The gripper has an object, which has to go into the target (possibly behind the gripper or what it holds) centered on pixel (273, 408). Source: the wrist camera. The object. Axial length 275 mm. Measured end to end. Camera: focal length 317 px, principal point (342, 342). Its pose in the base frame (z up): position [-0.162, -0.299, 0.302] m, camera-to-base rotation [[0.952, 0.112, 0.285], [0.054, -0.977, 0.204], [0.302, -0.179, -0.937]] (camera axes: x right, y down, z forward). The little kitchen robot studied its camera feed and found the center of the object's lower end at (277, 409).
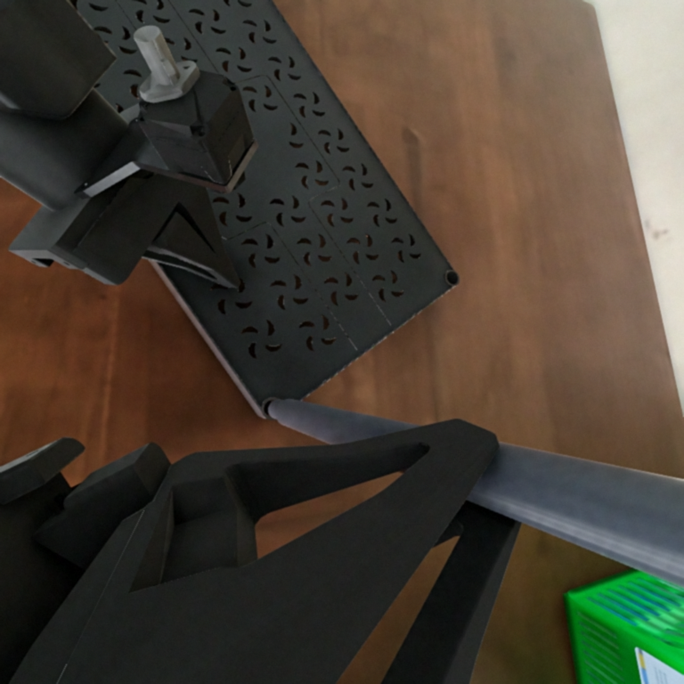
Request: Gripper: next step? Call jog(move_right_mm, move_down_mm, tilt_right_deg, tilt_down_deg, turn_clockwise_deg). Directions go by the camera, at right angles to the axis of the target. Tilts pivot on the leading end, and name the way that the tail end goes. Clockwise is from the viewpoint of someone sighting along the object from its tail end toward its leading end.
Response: jog(-0.1, 0.2, -14, -5, 0)
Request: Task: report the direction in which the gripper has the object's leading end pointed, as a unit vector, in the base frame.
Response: [-0.25, 0.07, -0.97]
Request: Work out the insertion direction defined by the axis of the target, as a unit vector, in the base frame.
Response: [0.00, 0.00, -1.00]
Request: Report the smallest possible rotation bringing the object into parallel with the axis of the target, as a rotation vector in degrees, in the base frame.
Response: [-4, -15, 0]
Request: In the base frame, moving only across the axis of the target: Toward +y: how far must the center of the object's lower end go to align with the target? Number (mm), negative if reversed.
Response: -0.2
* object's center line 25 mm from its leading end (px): (292, 413)
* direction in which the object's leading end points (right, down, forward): [-0.53, 0.07, 0.85]
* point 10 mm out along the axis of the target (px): (274, 408)
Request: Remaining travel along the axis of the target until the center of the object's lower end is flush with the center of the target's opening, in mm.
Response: Can't tell exactly when looking along the axis: probably 18 to 43 mm. A side view would settle it.
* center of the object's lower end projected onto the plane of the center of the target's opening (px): (273, 408)
